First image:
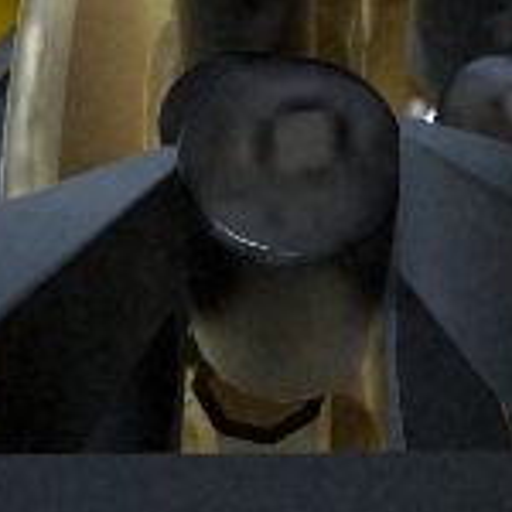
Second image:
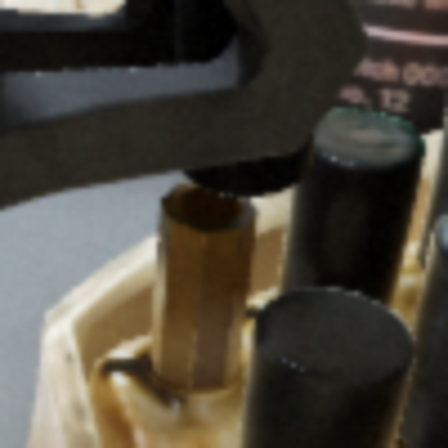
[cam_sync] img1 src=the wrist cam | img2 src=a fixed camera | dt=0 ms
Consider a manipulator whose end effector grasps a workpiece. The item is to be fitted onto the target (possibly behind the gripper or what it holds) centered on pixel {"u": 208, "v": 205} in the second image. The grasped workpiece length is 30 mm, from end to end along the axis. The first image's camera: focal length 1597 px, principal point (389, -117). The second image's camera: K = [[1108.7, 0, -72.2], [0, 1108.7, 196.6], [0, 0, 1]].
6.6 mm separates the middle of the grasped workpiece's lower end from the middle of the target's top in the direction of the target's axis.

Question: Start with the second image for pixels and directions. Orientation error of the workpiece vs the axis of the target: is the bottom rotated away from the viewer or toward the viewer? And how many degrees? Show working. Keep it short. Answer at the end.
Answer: If it were straight, the workpiece would be seen about 60° from end-on
It's seen about 56° from end-on
Its tail end leans 60 - 56 = 4° toward the viewer, so its bottom points away from the viewer
So: 4° away
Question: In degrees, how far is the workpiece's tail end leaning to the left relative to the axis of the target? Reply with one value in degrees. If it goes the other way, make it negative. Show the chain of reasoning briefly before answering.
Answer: Bottom at (243, 163)
10 mm back along its center line: (246, 91)
If it were straight, that would be at (251, 88)
The difference has a component of 5.2 px to the left
At about 9.0 px/mm, that's 5.2 / 9.0 = 0.6 mm
Its tail end leans asin(0.6 / 10) = 3° that way, so its bottom points to the right
So: 3
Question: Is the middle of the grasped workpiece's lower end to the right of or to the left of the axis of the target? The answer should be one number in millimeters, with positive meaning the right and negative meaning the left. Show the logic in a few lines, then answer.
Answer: Bottom at (243, 163), target at (208, 205)
Gap along the axis ≈ 6.6 mm
Pushed straight on, it lands at (238, 209)
Its miss has a component of 30.5 px to the right
Scale that way ≈ 8.34 px/mm
Offset = 30.5 / 8.34 = 3.7 mm
So: 3.7
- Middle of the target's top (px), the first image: (260, 377)
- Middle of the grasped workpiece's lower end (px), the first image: (286, 310)
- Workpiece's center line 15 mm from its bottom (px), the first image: (289, 237)
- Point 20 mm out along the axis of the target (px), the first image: (254, 267)
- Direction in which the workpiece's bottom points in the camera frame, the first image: [-0.06, 0.58, 0.81]
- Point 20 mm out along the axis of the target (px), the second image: (221, 59)
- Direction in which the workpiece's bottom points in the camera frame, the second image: [0.13, 0.81, 0.57]
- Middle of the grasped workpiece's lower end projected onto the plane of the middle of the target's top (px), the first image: (287, 344)
